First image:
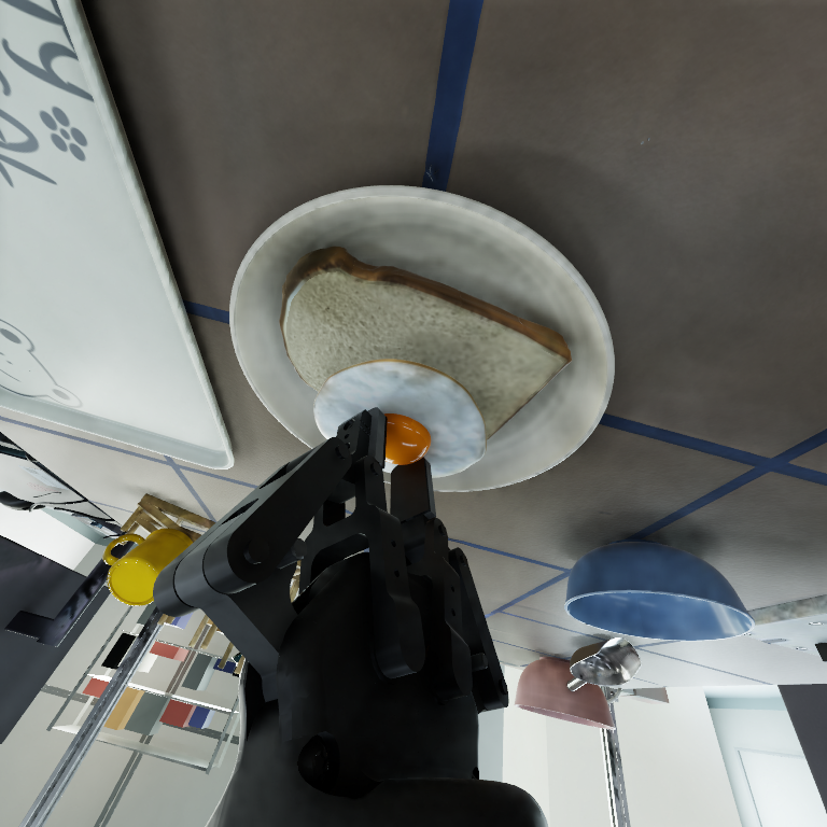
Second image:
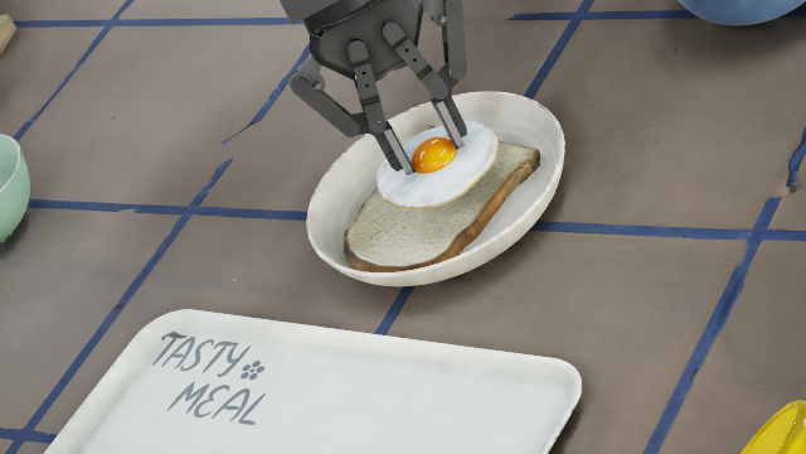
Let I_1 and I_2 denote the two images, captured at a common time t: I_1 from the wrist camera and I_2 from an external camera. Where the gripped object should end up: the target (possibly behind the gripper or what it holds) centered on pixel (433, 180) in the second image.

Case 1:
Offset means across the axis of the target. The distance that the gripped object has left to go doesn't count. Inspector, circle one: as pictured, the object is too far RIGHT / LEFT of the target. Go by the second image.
Right
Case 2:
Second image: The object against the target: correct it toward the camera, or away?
away
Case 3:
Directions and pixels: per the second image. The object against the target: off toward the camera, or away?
toward the camera
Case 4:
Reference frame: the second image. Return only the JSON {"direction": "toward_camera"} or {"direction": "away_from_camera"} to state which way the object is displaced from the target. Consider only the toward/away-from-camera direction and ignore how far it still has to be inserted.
{"direction": "toward_camera"}
